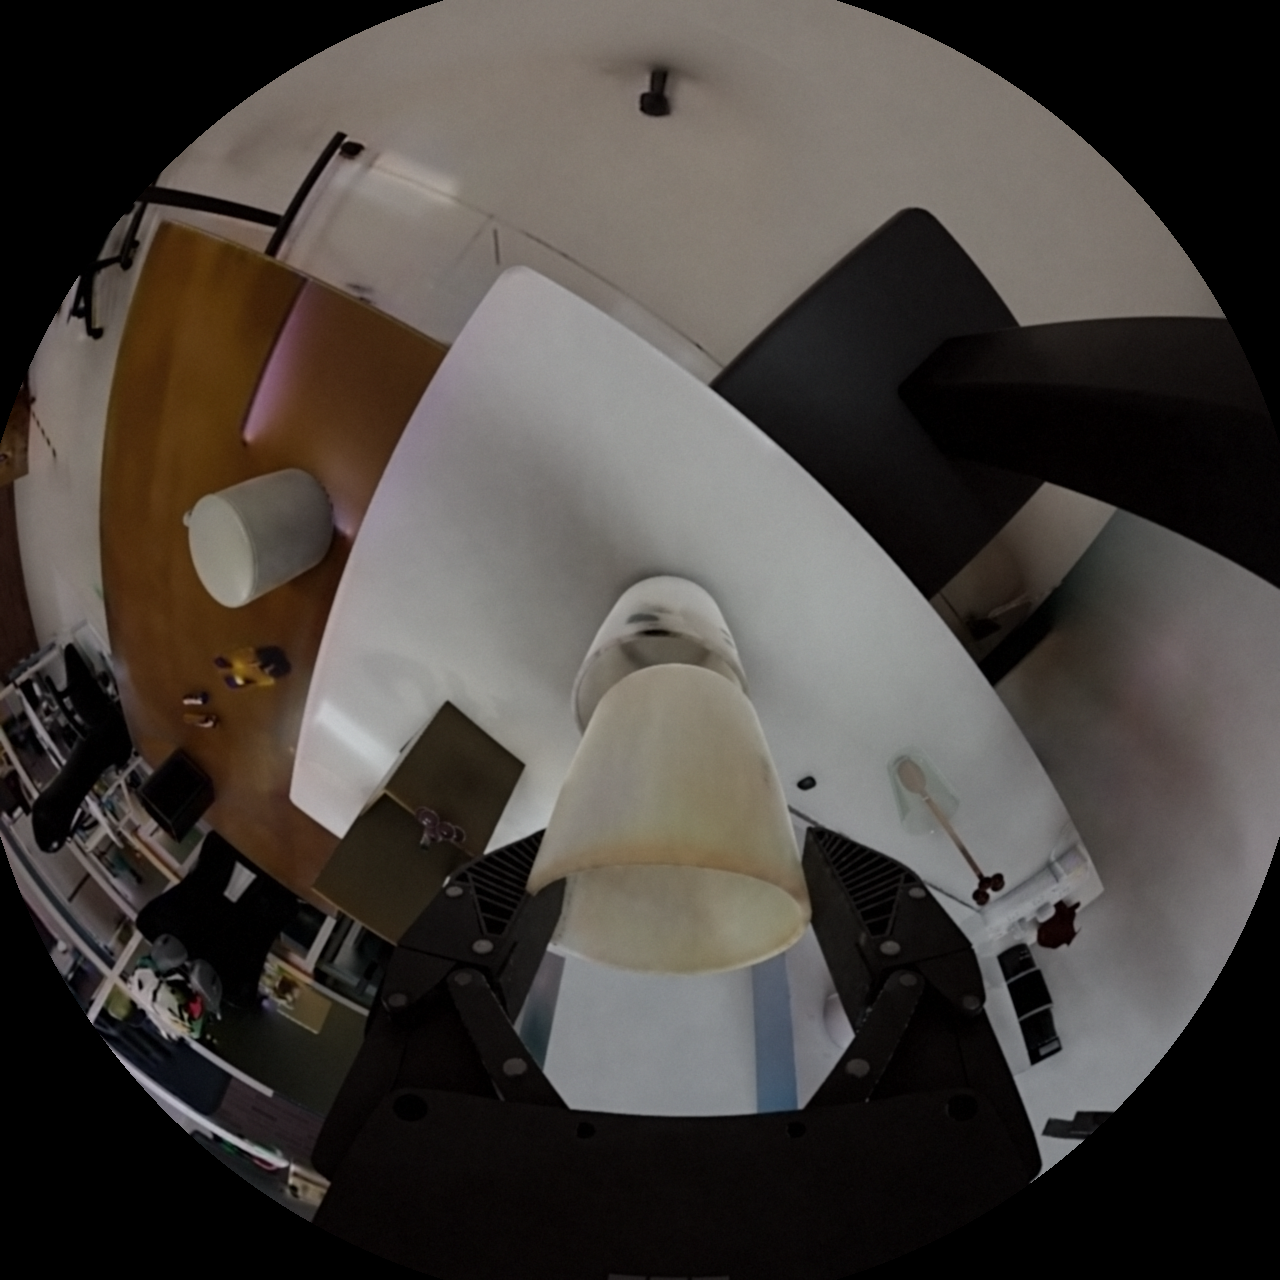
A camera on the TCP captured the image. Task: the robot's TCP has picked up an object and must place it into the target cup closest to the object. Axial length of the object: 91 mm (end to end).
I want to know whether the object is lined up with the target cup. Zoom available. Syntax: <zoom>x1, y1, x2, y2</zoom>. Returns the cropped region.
<zoom>450, 470, 920, 940</zoom>
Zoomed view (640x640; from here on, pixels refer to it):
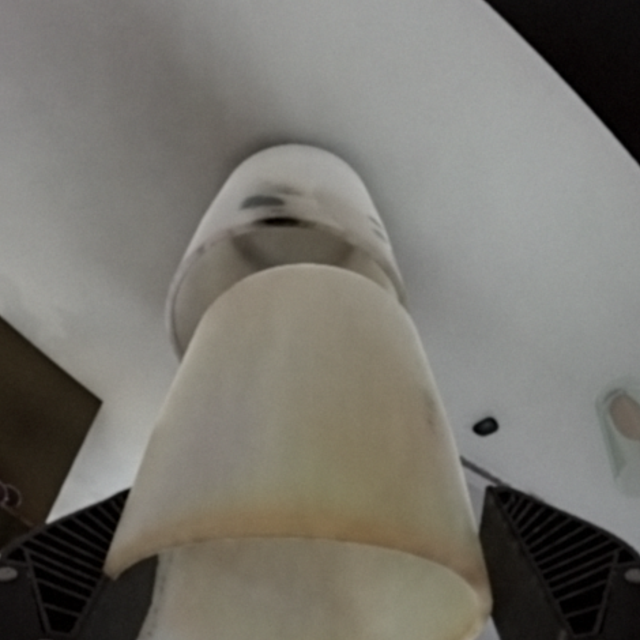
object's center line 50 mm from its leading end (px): (301, 481)
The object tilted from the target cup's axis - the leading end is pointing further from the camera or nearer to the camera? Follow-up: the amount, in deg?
nearer, 3 deg
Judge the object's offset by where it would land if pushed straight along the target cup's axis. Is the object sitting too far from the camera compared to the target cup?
No
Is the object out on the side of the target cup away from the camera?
No
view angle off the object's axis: 41 deg
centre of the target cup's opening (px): (286, 331)
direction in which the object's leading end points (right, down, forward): [0.09, -0.50, 0.86]
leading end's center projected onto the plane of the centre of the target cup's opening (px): (307, 322)
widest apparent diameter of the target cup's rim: 231 px
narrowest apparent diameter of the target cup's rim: 186 px
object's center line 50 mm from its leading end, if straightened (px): (302, 475)
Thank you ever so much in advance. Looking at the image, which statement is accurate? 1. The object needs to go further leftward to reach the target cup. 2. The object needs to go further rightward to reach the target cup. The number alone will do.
1
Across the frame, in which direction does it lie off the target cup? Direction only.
right
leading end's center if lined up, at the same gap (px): (284, 359)
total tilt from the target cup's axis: 3 deg
